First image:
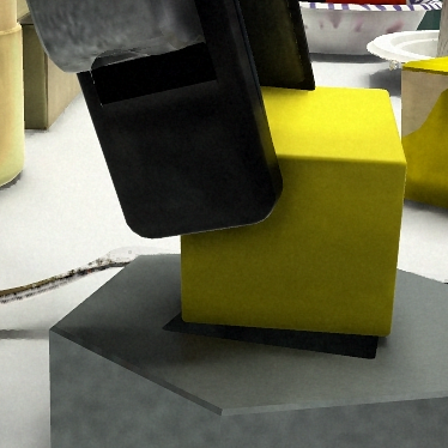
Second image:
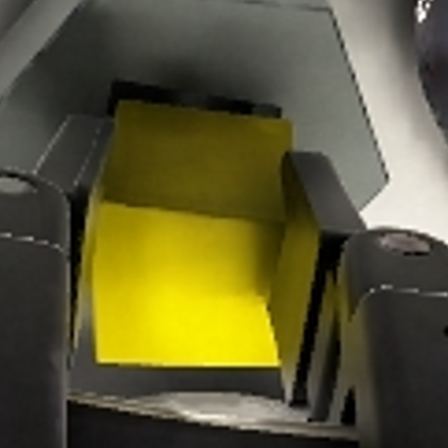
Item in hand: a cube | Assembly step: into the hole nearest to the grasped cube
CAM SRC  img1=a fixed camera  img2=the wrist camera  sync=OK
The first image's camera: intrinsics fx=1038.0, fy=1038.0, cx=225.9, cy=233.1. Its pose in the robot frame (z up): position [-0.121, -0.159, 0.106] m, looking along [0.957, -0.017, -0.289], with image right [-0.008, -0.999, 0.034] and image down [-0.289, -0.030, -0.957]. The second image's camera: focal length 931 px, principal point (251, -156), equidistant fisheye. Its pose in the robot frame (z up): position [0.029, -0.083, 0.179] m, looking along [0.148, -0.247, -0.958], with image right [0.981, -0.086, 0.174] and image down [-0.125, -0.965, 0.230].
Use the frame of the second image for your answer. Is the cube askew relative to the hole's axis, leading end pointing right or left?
Right

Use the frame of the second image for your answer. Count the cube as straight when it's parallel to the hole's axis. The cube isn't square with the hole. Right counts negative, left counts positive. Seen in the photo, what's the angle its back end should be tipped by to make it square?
-12°

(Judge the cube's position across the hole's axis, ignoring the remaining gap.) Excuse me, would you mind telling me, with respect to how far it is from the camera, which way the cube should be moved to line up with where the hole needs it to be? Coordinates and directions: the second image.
Nearer the camera

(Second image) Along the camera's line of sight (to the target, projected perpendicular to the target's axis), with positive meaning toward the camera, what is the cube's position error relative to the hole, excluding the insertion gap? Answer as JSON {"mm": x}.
{"mm": -1.0}

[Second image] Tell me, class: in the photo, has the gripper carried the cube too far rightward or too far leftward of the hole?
It has carried it too far rightward.

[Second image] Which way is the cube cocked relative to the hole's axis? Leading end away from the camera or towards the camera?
Away

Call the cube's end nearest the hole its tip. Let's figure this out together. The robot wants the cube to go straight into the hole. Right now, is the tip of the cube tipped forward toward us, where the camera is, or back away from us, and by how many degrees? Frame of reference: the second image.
Back away from us, 3 degrees.

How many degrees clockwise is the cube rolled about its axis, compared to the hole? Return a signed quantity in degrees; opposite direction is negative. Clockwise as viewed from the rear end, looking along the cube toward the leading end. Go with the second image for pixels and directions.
-9

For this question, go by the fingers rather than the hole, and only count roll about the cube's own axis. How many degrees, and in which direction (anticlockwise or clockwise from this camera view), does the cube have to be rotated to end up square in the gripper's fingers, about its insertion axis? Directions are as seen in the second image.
8°, clockwise

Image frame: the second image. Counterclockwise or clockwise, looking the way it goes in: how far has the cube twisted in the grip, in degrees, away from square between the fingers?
counterclockwise, 8 degrees
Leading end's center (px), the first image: (290, 283)
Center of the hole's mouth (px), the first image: (285, 311)
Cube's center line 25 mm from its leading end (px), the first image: (296, 140)
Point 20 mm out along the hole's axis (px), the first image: (292, 189)
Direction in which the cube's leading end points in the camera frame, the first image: [0.00, 0.88, 0.48]
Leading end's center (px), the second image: (204, 184)
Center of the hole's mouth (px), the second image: (184, 171)
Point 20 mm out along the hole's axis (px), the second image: (199, 242)
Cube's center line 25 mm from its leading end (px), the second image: (190, 279)
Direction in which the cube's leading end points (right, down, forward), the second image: [0.04, -0.22, 0.97]
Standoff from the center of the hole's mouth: 3.7 mm
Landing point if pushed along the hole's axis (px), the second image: (201, 172)
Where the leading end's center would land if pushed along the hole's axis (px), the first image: (289, 305)
